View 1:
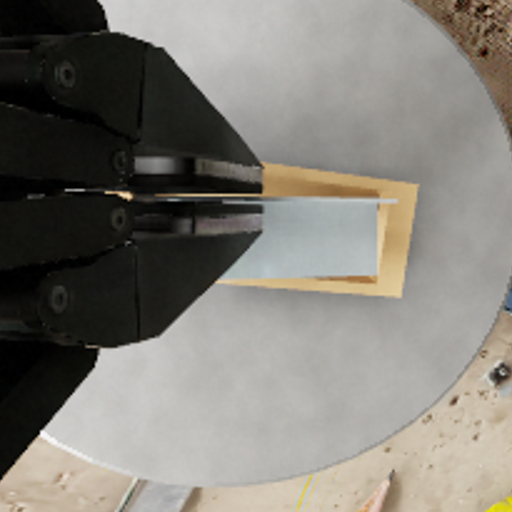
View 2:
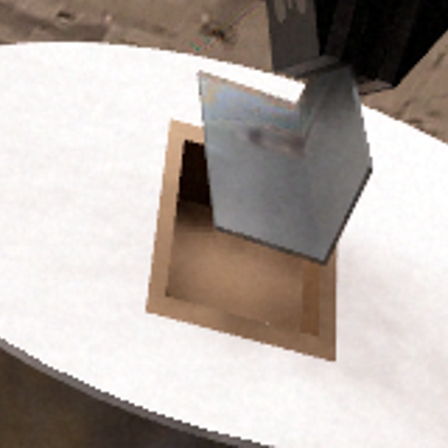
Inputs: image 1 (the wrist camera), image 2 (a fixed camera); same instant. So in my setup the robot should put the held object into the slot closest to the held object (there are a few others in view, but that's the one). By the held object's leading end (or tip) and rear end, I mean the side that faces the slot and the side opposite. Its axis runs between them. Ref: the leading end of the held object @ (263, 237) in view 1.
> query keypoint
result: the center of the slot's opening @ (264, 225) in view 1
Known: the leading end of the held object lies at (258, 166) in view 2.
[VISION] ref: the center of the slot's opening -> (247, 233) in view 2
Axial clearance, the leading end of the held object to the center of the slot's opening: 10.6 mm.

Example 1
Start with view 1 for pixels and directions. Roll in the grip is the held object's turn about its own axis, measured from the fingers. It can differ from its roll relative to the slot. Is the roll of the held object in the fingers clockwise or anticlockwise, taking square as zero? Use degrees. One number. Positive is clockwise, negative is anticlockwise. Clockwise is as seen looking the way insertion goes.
-1
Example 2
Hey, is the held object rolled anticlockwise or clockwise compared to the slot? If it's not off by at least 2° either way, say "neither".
anticlockwise
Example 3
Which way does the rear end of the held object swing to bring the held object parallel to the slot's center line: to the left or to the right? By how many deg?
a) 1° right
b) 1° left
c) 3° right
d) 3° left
d
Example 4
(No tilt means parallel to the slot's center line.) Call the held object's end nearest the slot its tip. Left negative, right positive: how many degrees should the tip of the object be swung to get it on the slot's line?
3°
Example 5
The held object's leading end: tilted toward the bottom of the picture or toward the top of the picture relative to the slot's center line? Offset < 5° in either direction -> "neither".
down
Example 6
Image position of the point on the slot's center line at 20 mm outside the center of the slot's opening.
(273, 239)
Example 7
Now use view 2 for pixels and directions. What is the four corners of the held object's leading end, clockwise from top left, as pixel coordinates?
(196, 73), (298, 108), (326, 266), (214, 230)
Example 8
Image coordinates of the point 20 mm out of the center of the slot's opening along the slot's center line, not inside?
(285, 115)
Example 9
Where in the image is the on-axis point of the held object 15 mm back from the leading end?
(298, 82)
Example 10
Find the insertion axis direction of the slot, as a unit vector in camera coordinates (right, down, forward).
[-0.26, 0.88, 0.39]
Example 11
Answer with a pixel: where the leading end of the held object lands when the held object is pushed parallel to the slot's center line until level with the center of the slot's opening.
(239, 227)
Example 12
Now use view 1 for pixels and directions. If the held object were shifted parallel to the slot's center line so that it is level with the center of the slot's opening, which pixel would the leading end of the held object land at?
(259, 230)
